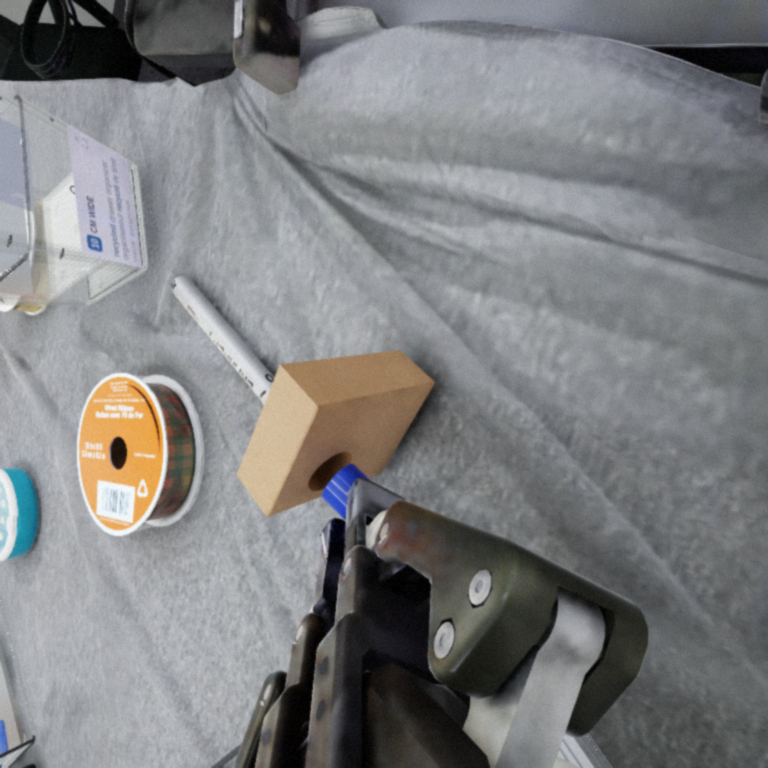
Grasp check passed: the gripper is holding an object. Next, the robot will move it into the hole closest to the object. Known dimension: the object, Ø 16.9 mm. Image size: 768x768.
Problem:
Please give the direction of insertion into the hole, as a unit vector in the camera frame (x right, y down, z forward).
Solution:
[-0.64, -0.62, 0.46]
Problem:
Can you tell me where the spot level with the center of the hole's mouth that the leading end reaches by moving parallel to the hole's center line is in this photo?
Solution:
(325, 465)
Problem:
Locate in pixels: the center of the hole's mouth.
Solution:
(330, 471)
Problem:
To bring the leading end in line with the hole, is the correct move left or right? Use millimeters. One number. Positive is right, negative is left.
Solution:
0.1
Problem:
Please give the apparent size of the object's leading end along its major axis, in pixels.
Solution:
46 px
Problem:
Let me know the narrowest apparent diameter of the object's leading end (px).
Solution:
11 px
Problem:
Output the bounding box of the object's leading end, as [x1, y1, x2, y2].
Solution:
[321, 463, 353, 497]
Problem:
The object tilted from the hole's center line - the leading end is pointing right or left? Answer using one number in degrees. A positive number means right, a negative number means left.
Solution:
-6
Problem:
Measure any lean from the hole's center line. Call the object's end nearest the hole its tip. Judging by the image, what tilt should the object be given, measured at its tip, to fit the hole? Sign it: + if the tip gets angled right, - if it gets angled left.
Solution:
6°
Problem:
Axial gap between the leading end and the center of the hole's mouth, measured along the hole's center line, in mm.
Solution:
7.8 mm
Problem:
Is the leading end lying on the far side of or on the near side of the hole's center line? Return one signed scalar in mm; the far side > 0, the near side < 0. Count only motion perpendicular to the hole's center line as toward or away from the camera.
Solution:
-7.4
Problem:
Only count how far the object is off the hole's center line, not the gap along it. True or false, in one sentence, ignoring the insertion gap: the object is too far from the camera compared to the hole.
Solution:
False, it is not too far from the camera.
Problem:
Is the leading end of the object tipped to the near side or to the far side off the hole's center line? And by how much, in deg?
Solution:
Near side, 8 degrees
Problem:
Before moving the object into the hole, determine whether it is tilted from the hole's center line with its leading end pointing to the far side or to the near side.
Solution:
Near side
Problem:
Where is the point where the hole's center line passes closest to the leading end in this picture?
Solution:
(342, 486)
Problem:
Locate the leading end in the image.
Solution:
(337, 480)
